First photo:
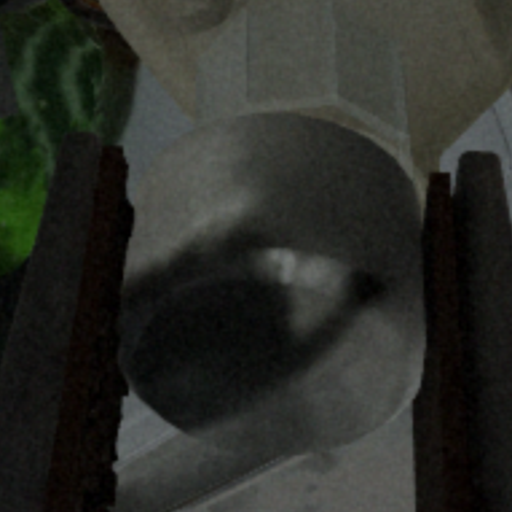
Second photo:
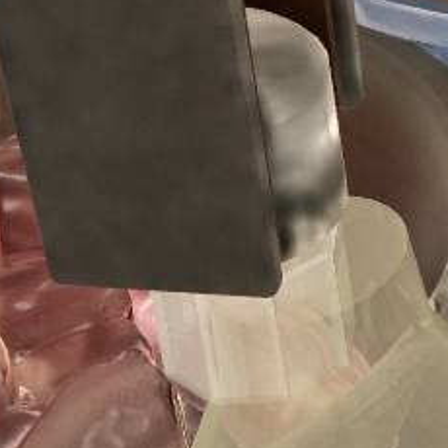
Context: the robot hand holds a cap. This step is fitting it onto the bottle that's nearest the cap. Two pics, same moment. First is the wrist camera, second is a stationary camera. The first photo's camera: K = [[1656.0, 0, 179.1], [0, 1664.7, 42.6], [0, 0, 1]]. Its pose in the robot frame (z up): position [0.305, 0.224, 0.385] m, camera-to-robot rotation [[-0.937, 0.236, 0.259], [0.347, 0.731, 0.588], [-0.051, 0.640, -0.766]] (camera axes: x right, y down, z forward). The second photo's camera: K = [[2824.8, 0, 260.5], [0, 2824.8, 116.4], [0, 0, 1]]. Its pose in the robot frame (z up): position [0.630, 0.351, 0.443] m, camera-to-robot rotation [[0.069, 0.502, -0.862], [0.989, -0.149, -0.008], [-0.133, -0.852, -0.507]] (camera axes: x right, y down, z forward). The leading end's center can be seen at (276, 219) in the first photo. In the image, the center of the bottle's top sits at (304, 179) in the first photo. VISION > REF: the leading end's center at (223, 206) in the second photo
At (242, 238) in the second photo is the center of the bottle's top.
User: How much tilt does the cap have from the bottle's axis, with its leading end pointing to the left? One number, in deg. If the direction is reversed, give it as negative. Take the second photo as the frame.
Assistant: 0
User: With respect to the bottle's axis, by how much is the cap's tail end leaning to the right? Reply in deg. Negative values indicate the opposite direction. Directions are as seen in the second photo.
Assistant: 0
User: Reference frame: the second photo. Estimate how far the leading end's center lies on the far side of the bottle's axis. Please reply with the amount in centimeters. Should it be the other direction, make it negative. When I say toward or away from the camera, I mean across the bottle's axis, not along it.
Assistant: -0.26
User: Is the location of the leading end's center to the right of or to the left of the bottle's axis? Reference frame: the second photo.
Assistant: Left
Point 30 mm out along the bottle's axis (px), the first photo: (306, 406)
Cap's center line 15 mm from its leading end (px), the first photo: (271, 331)
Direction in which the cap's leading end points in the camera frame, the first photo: [0.07, -0.64, 0.76]
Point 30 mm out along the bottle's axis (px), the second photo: (206, 23)
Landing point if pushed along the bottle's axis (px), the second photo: (231, 251)
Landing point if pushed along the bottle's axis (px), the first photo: (276, 175)
